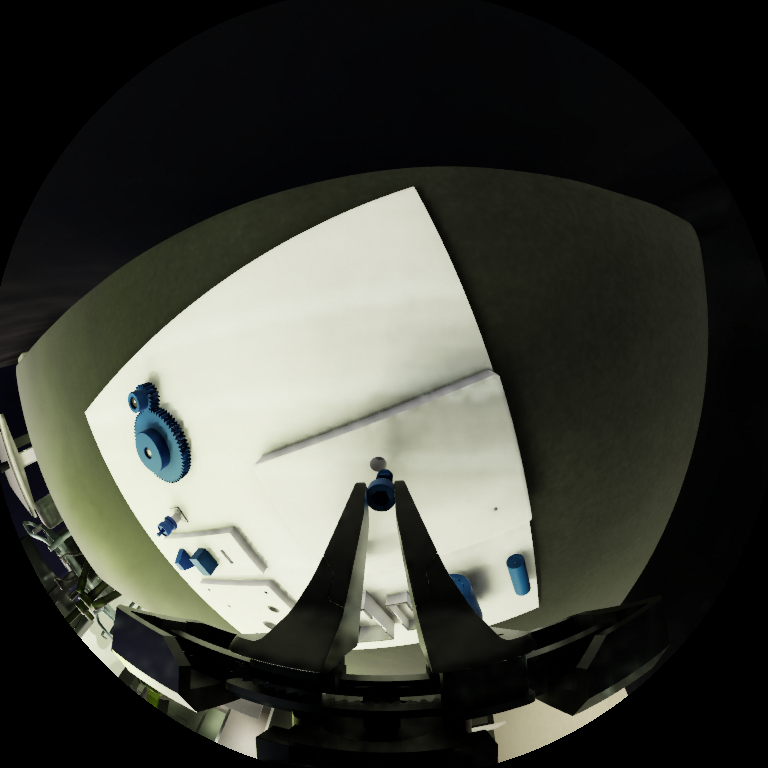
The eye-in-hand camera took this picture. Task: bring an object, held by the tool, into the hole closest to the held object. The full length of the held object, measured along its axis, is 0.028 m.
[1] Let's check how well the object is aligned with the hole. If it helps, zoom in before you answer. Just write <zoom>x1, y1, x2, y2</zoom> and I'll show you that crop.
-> <zoom>350, 440, 450, 540</zoom>
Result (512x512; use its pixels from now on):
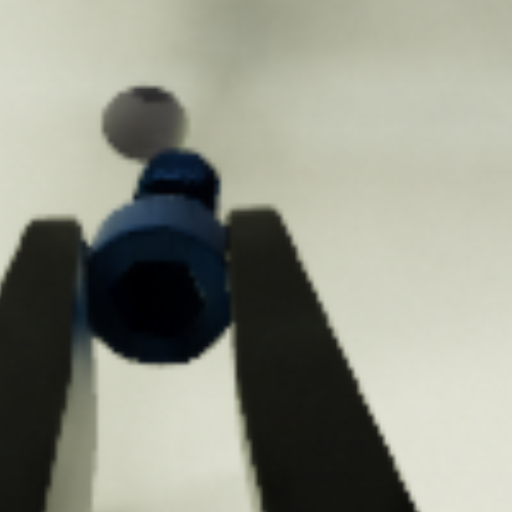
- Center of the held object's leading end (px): [179, 186]
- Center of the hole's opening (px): [145, 125]
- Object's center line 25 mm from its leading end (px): [159, 282]
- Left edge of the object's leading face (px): [138, 180]
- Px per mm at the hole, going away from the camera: 8.3
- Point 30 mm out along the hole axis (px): [121, 289]
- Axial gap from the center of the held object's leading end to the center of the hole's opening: 9.7 mm
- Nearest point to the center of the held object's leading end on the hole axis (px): [138, 172]
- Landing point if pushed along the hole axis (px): [183, 138]
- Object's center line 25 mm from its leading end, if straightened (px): [164, 337]
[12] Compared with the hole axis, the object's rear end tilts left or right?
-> Left
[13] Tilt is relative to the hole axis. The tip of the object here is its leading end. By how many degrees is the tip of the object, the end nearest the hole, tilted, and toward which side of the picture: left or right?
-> 2.2° to the right
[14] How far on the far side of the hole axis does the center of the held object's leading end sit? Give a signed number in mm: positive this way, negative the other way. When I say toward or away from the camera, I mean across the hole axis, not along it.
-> 1.1
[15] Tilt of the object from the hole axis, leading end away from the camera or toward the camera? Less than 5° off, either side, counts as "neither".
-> Away
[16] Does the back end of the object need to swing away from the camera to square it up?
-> Yes
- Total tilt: 12.3°
